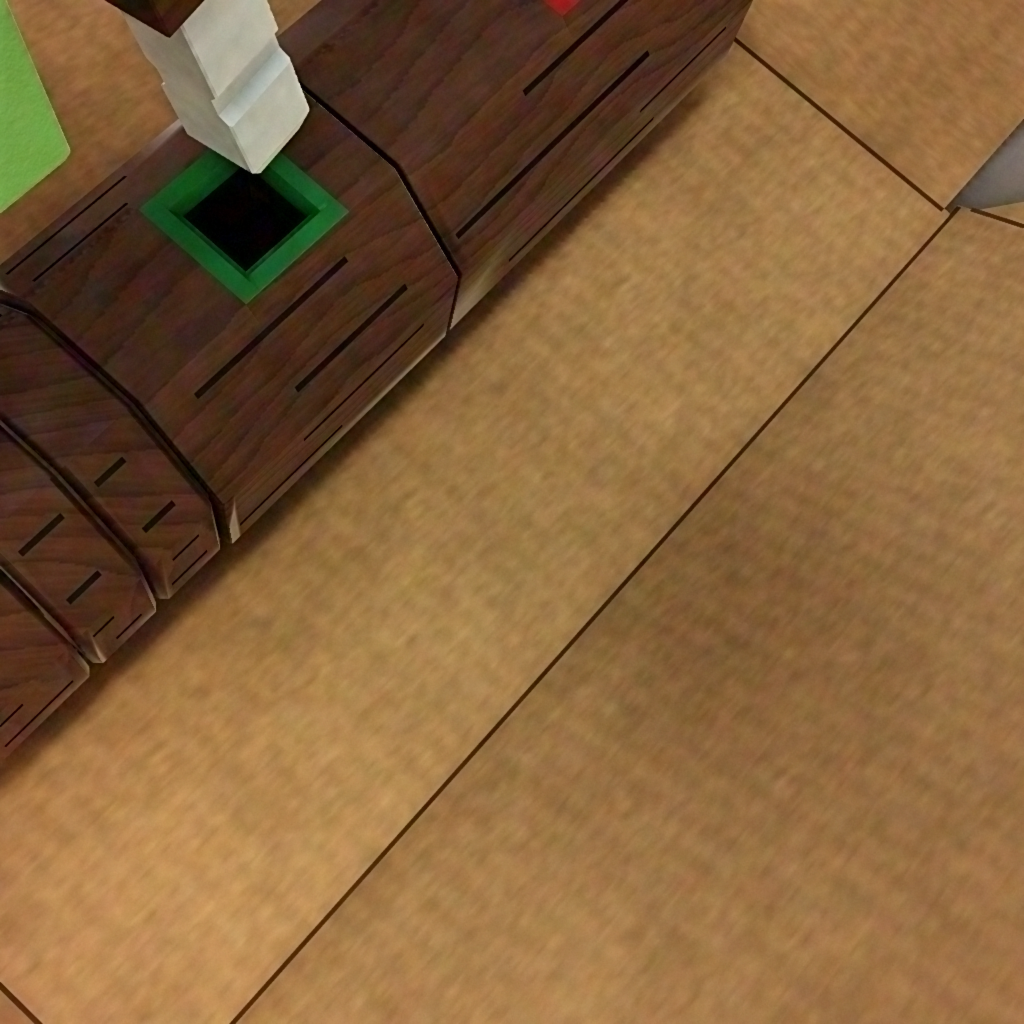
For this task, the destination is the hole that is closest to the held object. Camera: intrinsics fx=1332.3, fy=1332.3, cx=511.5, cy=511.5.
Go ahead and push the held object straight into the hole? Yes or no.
No. Tilt the held object's tail end 14° right and 4° closer to the camera, pivoting on its bottom. Roll it 5° clockwise, as seen from its tail end. Move the held object 2.2 mm left and 3.3 mm closer to the camera. Then push it straight in.
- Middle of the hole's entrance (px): (244, 210)
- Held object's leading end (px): (255, 137)
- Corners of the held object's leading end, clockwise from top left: (251, 94), (307, 127), (260, 181), (204, 147)
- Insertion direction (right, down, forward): [-0.15, 0.31, 0.94]
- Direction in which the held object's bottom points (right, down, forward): [0.10, 0.34, 0.94]
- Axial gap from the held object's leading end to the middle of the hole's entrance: 13.4 mm
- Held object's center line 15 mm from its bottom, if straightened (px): (251, 68)
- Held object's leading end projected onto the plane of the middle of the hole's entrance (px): (258, 190)
